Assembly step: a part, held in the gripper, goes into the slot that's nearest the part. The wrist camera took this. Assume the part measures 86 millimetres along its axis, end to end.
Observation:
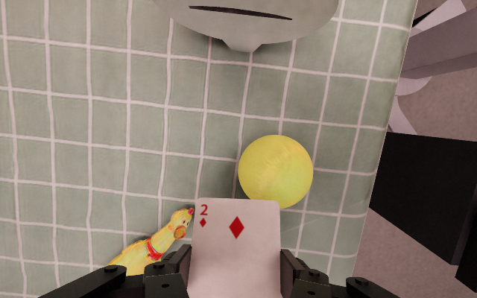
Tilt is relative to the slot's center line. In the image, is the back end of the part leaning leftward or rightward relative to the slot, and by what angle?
Rightward, 3°
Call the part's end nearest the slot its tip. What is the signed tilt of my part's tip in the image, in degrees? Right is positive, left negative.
-3°
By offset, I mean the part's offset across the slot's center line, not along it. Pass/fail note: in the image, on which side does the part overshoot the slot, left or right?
Right
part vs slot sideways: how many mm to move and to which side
11.0 mm, left
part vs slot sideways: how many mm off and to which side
11.0 mm, right
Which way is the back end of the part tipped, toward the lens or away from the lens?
Toward the lens
